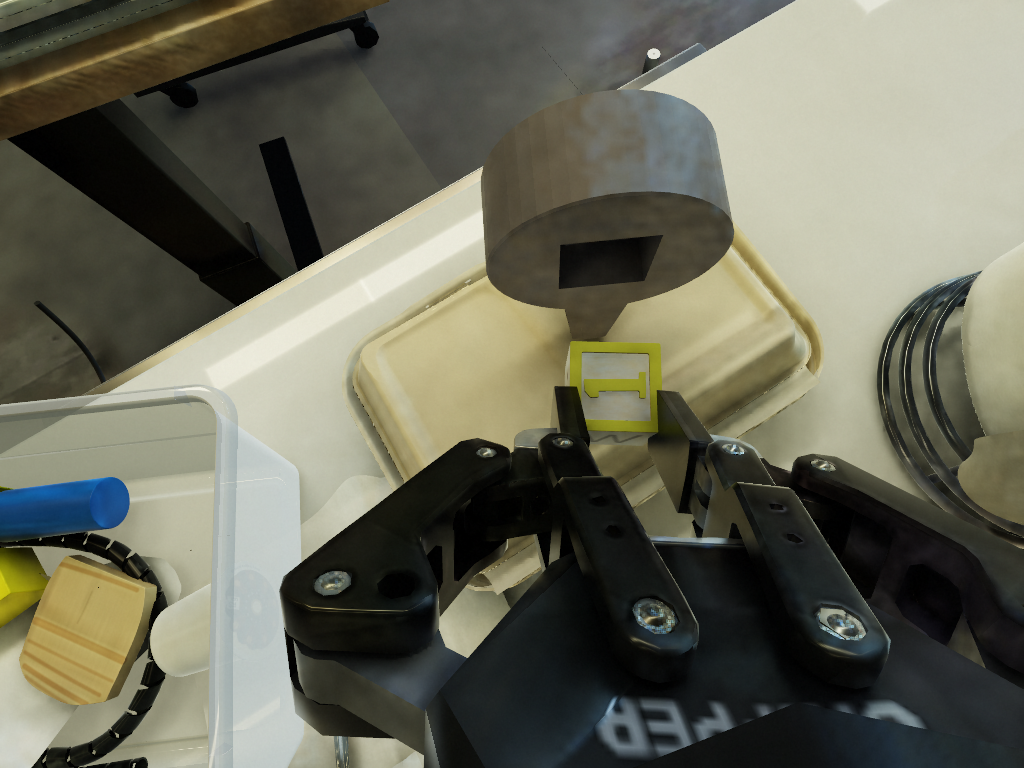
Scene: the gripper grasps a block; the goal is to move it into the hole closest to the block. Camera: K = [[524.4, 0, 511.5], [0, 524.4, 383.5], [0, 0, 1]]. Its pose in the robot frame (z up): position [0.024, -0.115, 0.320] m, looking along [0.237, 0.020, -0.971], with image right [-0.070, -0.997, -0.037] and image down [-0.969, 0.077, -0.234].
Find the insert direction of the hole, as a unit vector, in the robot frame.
[1.00, 0.00, 0.00]
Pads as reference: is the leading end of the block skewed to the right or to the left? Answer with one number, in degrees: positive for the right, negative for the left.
0
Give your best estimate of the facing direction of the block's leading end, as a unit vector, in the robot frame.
[0.99, -0.11, -0.01]
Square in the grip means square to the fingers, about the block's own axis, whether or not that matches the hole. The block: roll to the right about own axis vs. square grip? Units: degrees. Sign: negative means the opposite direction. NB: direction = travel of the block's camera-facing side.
-3
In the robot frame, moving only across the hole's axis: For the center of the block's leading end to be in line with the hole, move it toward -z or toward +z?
+z
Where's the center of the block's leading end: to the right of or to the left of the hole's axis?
Left
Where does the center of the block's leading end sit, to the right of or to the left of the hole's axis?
Left
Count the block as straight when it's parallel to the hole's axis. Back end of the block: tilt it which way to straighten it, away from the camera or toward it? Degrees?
Away from the camera, 2°
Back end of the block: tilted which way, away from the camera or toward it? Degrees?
Toward the camera, 2°
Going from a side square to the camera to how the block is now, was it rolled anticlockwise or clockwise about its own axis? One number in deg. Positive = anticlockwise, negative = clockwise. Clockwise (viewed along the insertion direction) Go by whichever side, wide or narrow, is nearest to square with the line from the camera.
-8
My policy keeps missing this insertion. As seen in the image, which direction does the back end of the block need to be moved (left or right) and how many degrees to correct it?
Right, 6 degrees
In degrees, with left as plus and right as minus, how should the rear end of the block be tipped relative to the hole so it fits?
-6°
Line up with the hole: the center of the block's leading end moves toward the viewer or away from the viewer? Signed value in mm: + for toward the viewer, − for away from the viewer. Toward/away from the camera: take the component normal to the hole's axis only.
13
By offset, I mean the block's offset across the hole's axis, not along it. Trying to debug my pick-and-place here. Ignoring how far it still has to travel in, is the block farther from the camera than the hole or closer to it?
Farther
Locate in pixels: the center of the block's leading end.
[608, 356]
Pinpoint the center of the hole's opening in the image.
[605, 264]
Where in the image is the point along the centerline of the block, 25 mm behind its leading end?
[609, 426]
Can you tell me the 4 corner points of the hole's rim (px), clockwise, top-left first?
[560, 244], [663, 234], [644, 281], [558, 289]
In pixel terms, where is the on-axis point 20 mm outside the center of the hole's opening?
[612, 320]
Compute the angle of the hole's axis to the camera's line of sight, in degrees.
65°
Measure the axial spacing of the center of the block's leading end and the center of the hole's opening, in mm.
28 mm
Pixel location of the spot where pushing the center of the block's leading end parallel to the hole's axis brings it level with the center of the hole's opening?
[599, 281]
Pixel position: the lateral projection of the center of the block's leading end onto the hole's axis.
[615, 344]
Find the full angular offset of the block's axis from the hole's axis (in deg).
6°
